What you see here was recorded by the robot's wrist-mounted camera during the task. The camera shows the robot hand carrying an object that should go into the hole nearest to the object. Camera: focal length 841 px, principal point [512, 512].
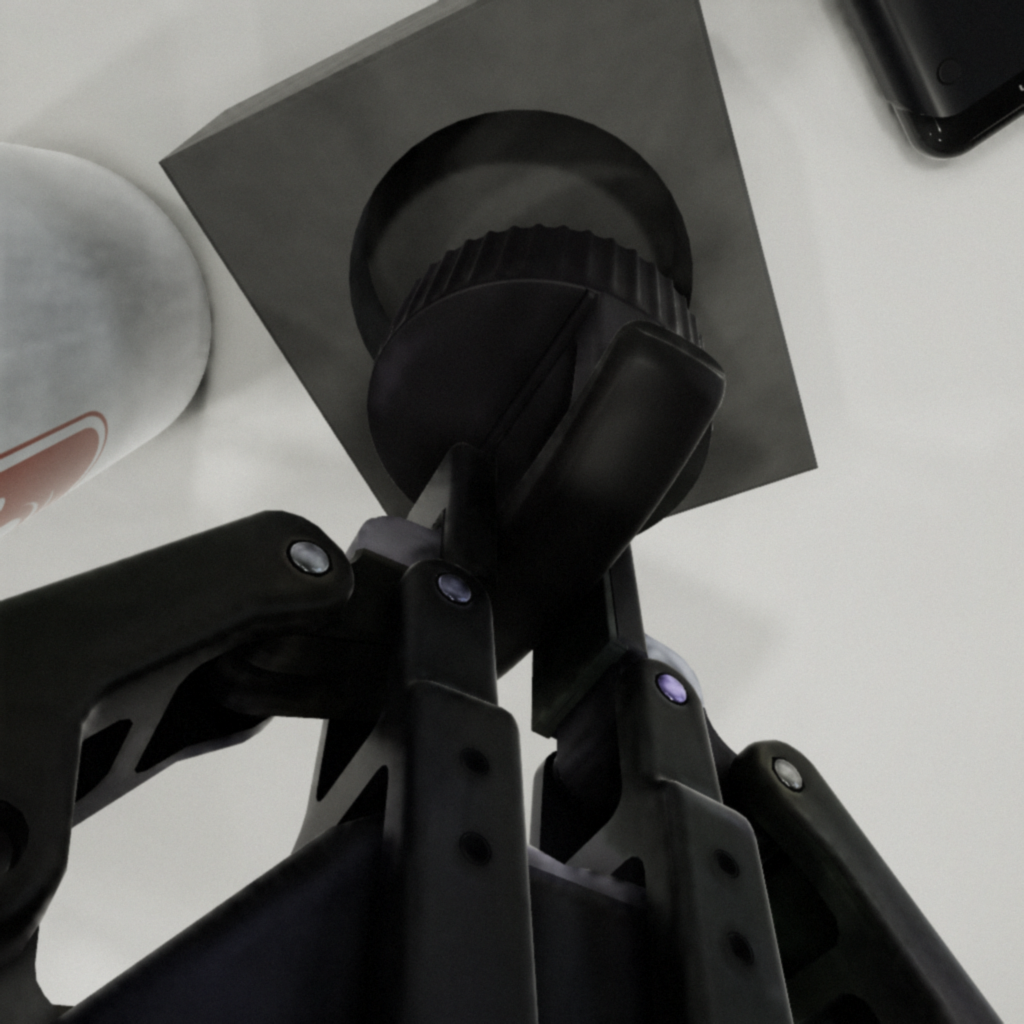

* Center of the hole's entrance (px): [520, 295]
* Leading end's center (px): [545, 372]
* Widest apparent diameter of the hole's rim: 343 px
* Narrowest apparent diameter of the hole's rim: 328 px
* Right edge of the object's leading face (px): [704, 376]
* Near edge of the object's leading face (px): [537, 222]
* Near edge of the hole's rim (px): [511, 109]
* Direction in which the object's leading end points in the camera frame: [0.12, -0.68, 0.72]
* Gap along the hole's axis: 6 mm
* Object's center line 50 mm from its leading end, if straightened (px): [554, 509]
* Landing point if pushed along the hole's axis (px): [544, 360]

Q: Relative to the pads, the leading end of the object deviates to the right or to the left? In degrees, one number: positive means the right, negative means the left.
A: -1

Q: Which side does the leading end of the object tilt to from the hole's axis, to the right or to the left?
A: Right

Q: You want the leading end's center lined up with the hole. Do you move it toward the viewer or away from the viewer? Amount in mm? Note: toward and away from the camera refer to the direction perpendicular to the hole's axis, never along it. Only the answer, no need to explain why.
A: Toward, 16 mm

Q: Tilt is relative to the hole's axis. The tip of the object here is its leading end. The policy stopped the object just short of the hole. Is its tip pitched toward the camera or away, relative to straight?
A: Its tip is pitched toward the camera.

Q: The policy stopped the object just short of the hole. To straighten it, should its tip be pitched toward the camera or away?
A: Its tip should be pitched away from the camera.
